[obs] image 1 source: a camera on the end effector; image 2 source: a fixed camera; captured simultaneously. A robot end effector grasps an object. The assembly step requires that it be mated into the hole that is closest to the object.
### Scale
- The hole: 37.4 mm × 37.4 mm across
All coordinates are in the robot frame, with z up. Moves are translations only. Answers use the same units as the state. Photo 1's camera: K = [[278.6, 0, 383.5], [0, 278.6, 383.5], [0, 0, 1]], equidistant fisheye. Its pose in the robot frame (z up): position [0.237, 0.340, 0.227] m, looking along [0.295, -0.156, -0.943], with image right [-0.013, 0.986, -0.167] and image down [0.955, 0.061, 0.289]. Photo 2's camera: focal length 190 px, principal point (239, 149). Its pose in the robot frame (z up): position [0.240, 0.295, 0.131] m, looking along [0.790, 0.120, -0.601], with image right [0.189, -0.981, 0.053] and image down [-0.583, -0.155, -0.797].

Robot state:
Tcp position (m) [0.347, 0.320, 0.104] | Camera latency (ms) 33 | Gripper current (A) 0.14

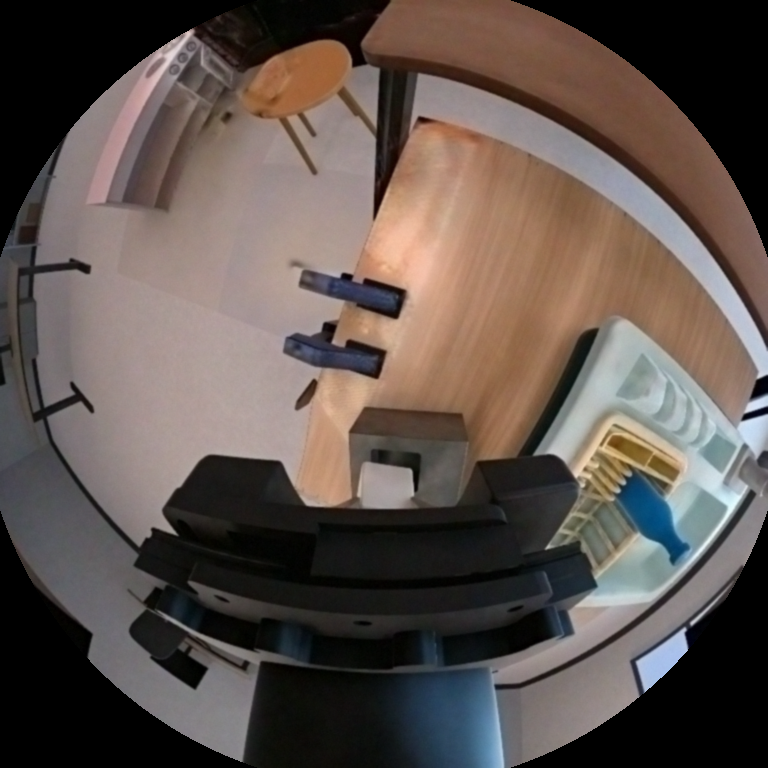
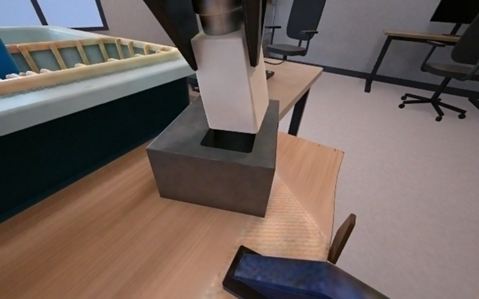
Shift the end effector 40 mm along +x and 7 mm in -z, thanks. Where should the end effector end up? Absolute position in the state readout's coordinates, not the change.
[0.387, 0.320, 0.097]
